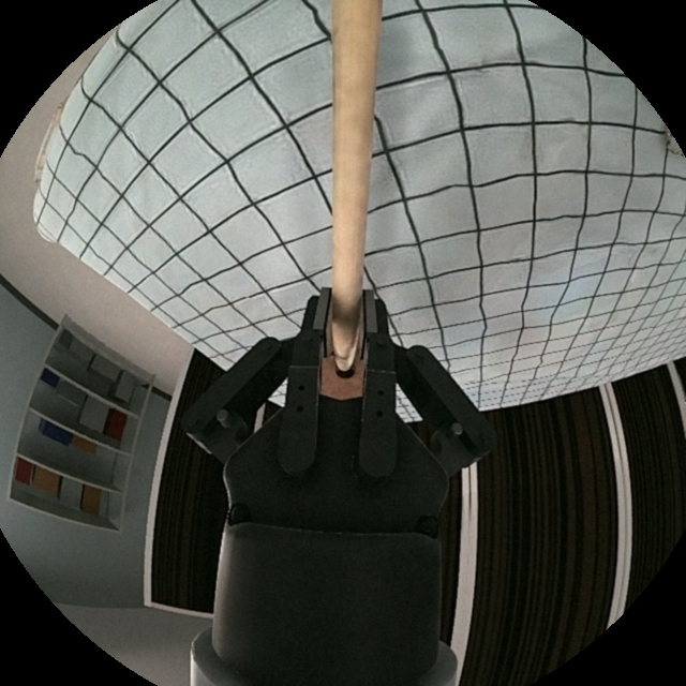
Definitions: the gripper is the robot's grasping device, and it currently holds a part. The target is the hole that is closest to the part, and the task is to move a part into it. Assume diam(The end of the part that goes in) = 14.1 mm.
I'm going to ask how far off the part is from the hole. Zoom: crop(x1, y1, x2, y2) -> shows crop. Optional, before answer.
crop(300, 310, 410, 420)
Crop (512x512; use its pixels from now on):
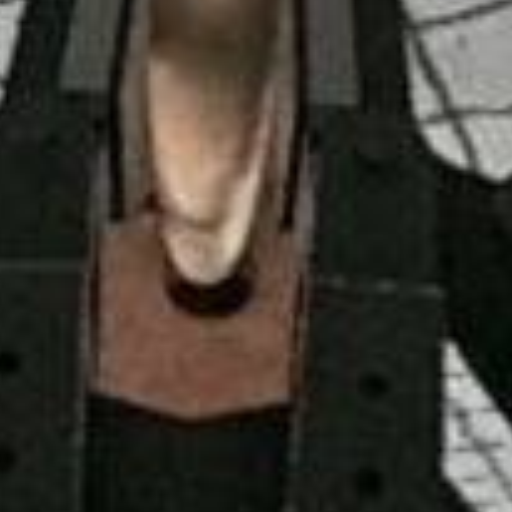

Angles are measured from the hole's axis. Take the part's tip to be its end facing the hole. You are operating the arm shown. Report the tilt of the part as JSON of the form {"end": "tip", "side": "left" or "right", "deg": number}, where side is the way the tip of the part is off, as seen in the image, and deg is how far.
{"end": "tip", "side": "left", "deg": 1.7}

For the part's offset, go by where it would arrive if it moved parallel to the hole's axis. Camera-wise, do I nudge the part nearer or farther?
nearer

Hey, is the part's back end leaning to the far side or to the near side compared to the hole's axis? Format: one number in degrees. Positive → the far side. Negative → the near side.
4.1

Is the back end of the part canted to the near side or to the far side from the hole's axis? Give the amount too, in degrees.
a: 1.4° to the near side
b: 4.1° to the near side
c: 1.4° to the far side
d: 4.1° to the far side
d
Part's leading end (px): (205,257)
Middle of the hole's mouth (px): (209,275)
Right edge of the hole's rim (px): (258,274)
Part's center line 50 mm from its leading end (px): (212,69)
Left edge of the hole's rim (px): (160,276)
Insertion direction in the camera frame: [0.01, 0.54, 0.84]
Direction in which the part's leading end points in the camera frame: [-0.02, 0.59, 0.80]
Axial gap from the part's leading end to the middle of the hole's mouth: 2.4 mm
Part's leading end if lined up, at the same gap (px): (209,269)
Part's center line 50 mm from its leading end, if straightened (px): (202,89)
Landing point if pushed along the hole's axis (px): (205,263)
